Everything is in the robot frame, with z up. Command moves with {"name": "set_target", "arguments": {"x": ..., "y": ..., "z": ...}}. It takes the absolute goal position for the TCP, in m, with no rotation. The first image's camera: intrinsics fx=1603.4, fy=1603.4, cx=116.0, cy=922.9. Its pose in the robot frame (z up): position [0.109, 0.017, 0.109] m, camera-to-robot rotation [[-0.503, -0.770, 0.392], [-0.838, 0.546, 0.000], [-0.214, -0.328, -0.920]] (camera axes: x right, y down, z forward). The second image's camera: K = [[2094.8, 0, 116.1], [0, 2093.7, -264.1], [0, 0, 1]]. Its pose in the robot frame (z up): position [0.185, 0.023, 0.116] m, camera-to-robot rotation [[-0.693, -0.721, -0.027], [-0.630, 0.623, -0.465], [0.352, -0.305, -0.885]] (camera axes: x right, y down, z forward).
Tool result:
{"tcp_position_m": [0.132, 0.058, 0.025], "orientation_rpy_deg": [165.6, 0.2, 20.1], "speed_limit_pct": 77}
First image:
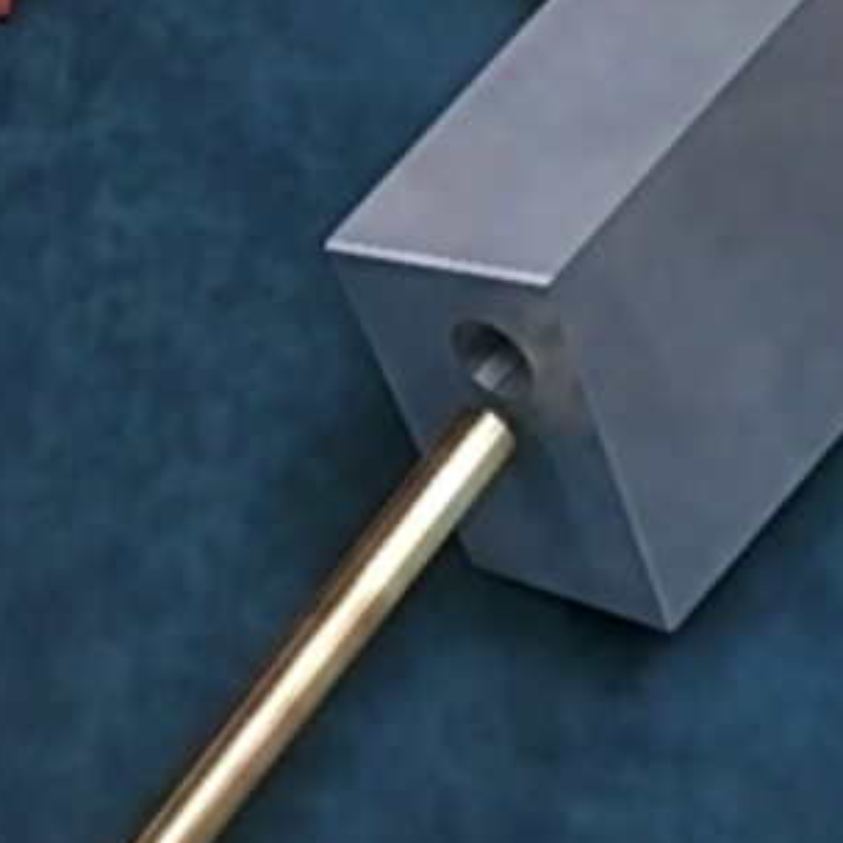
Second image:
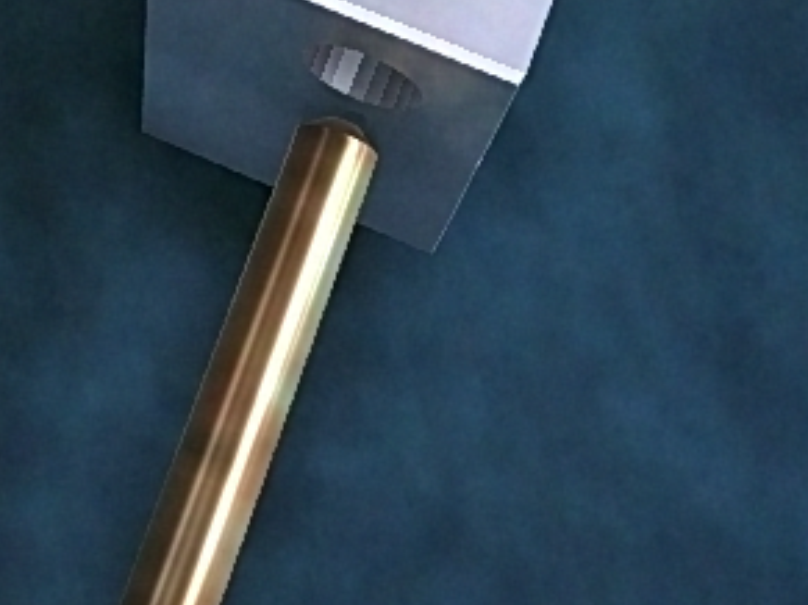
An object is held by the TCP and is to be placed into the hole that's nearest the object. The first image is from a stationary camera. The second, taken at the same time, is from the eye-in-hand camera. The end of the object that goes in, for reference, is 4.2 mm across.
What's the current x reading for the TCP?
0.132 m
